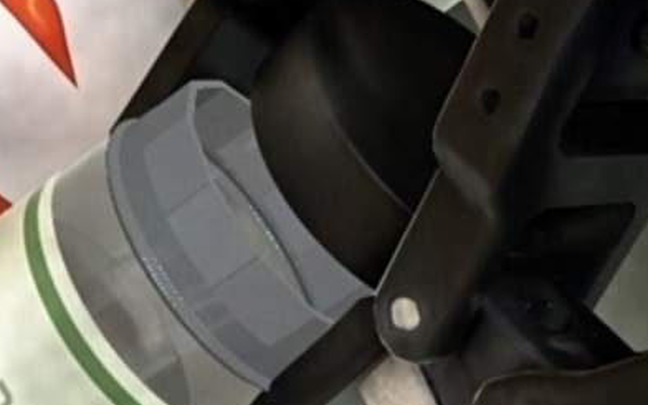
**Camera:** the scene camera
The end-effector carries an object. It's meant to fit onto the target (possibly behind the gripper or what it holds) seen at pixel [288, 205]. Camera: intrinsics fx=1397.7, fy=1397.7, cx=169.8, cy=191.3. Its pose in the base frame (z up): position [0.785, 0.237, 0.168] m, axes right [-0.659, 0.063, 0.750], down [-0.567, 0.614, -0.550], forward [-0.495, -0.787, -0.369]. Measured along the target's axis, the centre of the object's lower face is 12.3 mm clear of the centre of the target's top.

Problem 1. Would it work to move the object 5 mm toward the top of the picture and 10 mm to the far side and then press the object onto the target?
No. That move goes the wrong way. Swing the object's tail end 7.5 deg toward the bottom of the picture and 17.7 deg to the far side, pivoting on its leading end. Shift the object 5 mm toward the top of the picture and 10 mm to the near side. Then push it straight on.
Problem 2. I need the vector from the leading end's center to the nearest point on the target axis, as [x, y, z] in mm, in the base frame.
[9.9, 5.4, 0.0]
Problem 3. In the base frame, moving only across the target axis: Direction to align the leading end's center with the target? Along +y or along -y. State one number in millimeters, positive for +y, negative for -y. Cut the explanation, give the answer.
5
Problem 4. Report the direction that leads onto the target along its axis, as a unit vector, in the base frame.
[0.00, 0.00, -1.00]
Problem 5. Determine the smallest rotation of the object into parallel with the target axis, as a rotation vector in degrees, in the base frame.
[10, -17, 0]
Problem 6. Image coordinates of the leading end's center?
(391, 174)
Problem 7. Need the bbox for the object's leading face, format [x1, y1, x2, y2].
[249, 41, 523, 323]
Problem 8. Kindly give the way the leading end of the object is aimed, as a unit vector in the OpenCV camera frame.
[-0.53, 0.58, 0.62]
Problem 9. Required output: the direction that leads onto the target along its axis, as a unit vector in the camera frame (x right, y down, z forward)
[-0.75, 0.55, 0.37]
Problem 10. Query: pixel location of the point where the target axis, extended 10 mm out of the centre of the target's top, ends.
(344, 166)
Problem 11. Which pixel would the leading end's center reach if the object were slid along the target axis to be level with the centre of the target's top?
(324, 220)
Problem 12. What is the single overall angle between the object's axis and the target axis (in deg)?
19.2
